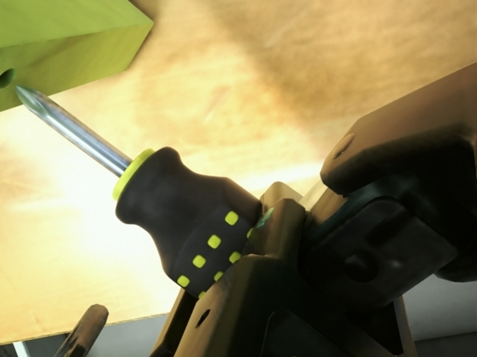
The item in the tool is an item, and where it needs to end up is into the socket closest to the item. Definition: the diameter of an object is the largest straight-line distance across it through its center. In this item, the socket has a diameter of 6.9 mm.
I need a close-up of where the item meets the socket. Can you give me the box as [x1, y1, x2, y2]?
[0, 30, 110, 140]
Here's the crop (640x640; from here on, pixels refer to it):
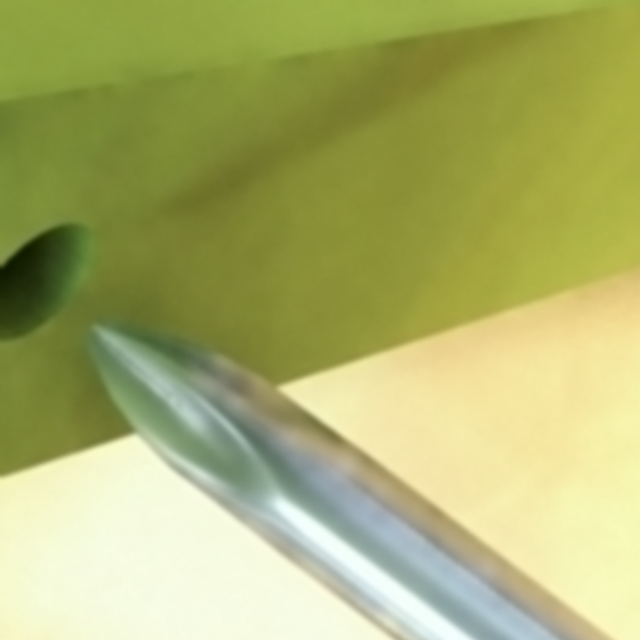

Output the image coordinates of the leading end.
[97, 332]

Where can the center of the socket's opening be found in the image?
[37, 282]

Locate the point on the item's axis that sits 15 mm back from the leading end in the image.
[353, 525]

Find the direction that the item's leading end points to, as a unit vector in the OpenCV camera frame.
[-0.80, -0.60, 0.01]

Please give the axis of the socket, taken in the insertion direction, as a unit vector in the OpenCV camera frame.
[-0.77, -0.64, -0.04]

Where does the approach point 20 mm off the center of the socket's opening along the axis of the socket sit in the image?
[376, 560]

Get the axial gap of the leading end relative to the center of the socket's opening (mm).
3.4

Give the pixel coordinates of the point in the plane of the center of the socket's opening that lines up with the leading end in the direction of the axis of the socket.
[40, 285]

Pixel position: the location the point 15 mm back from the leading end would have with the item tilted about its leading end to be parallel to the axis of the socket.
[350, 539]

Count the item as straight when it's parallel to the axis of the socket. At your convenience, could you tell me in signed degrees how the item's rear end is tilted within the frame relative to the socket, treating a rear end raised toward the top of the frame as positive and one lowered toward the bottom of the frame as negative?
+2°

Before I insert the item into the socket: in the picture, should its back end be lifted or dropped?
Dropped

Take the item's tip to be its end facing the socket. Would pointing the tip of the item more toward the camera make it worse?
No

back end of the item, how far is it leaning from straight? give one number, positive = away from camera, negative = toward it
-3°

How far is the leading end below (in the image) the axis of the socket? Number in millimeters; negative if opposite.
0.0

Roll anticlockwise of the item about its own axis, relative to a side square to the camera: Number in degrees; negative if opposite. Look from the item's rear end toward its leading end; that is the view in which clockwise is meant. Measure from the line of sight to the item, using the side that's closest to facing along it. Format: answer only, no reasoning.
26
